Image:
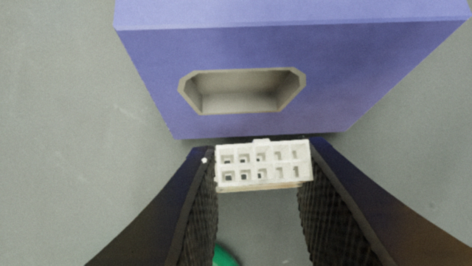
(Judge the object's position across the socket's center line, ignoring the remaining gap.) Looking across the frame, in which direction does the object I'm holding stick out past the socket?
To the right.
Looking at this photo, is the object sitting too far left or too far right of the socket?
It's sitting too far right.
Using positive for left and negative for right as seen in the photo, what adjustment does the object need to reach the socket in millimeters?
+3.2 mm
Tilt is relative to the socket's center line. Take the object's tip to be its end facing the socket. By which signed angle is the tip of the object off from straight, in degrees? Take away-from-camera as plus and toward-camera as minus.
-7°
